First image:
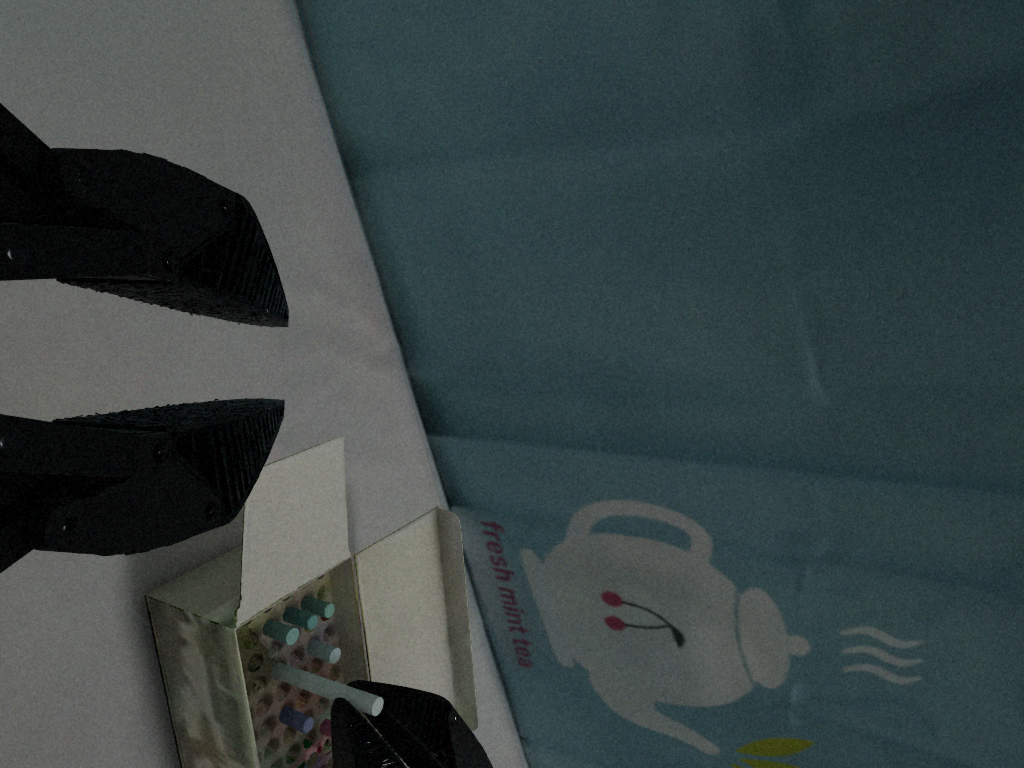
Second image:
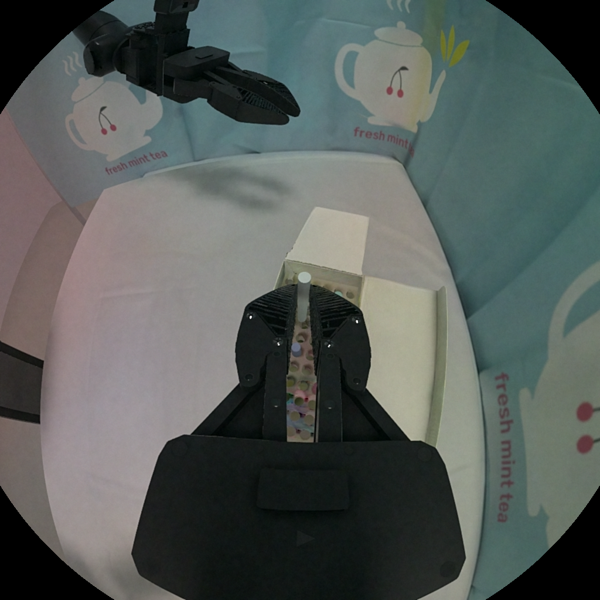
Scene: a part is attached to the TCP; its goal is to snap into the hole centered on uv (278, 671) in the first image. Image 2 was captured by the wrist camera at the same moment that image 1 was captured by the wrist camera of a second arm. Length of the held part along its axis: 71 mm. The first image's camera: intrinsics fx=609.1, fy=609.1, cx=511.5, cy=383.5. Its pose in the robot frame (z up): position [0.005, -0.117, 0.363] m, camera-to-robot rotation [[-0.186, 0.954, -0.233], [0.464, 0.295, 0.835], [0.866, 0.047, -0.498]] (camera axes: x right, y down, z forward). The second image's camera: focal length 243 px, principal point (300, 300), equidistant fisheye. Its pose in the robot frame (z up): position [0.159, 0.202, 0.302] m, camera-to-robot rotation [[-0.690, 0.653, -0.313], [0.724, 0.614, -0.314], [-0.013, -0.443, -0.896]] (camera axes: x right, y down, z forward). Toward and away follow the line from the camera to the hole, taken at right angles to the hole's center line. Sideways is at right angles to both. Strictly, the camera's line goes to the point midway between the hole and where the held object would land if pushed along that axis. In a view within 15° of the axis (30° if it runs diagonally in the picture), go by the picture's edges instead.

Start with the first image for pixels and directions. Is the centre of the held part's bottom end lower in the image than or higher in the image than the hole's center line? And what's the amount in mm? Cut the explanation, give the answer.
0.4 mm higher

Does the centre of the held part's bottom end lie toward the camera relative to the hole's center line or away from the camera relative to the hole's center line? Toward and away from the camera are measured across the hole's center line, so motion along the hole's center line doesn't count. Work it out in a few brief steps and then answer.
The first image: leading end at (276, 669), hole at (278, 671)
The second image: leading end at (301, 318), hole at (303, 324)
Let g be the gap along the axis, d the offset away from the first image's camera, and s the offset downward in the first image
s ≈ -0.4 mm
In the first image it looks -1.3 mm out along the axis: 0.72 g + 0.69 d = -1.3
In the second image it looks 5.6 mm out along the axis: 0.35 g - 0.83 d - 0.43 s = 5.6
Solving: g = 3.2 mm, d = -5.2 mm
=> Toward

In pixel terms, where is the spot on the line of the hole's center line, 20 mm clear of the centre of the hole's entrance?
(303, 682)

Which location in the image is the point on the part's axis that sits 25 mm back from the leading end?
(309, 682)

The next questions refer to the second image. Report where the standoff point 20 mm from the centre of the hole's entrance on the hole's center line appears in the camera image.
(304, 316)

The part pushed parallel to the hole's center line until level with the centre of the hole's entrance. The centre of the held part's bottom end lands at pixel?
(301, 319)

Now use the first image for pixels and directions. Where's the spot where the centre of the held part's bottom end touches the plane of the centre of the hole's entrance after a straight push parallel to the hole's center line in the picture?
(272, 668)
